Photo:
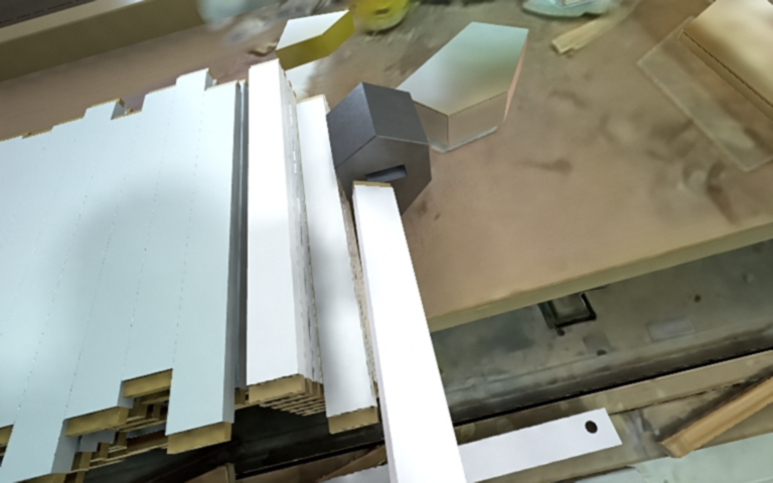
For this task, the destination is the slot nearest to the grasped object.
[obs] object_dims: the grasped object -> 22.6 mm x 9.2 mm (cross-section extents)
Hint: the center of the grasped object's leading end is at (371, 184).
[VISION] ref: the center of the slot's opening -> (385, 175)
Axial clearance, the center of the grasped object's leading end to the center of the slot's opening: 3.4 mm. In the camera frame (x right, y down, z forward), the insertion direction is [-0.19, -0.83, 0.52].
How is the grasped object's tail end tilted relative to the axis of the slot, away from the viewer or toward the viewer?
Toward

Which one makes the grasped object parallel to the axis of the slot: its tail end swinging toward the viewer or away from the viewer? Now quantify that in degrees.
Away, 9.2°

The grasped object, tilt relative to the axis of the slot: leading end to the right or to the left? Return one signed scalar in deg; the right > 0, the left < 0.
1.1

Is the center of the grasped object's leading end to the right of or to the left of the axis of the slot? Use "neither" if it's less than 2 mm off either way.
Left

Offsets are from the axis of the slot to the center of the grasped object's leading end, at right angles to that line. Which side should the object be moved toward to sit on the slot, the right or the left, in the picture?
right

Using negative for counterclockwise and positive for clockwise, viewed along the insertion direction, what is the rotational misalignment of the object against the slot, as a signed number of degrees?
+23.3°

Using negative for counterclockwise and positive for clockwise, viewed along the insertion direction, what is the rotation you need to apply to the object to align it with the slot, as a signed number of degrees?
-23.3°
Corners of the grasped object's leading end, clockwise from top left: (353, 180), (390, 183), (388, 189), (351, 186)
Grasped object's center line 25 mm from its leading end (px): (376, 213)
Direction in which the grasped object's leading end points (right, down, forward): [-0.15, -0.74, 0.65]
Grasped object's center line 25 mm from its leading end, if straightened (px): (378, 218)
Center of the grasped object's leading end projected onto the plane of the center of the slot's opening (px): (370, 180)
